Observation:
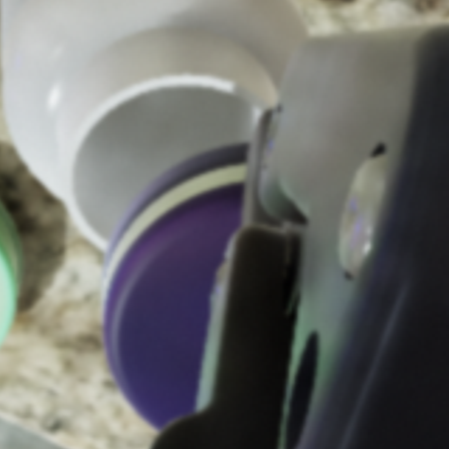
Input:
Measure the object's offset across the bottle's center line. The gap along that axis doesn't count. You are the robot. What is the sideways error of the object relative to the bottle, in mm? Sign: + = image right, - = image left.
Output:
+7.0 mm
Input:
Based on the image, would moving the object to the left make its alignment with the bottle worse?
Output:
No
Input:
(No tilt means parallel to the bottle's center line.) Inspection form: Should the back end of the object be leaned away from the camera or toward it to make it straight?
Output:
The back end should be leaned 8° away from the camera.
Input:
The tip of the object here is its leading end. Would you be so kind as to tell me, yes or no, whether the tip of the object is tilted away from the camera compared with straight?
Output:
Yes
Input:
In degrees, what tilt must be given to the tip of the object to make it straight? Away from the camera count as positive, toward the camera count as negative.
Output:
-8°
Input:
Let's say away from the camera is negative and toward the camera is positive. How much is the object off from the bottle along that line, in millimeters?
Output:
-2.8 mm
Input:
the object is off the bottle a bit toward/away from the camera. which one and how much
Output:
away, 2.8 mm
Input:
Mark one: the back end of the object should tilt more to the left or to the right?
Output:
right
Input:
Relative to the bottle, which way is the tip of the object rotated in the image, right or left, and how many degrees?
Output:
Right, 2 degrees
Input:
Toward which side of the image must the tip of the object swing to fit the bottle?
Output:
Left
